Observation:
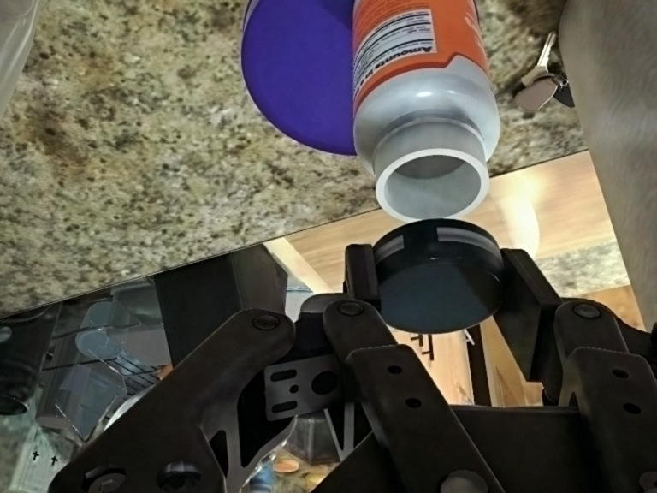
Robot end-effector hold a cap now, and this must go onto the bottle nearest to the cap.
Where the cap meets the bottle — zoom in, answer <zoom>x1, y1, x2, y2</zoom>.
<zoom>290, 40, 570, 320</zoom>
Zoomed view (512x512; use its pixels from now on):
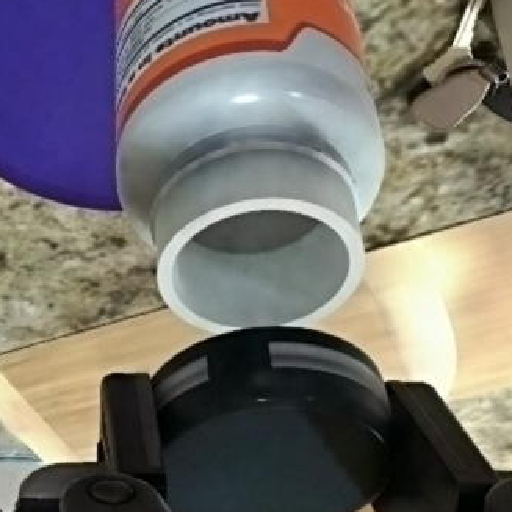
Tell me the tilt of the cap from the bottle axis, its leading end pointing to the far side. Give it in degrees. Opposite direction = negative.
2
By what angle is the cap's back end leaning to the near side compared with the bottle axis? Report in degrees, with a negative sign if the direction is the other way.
2
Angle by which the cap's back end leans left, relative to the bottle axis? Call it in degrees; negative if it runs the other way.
-1
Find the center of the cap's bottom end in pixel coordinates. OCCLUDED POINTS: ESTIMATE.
[260, 404]
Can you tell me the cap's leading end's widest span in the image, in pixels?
246 px
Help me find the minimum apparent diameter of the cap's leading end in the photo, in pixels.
146 px
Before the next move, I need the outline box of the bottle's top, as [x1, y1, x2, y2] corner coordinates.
[156, 197, 366, 337]
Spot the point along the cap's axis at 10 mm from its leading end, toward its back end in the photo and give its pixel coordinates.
[267, 456]
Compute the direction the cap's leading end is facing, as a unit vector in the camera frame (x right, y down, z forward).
[0.01, -0.78, 0.63]
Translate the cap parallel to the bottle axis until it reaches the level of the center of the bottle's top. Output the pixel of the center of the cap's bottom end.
[247, 272]
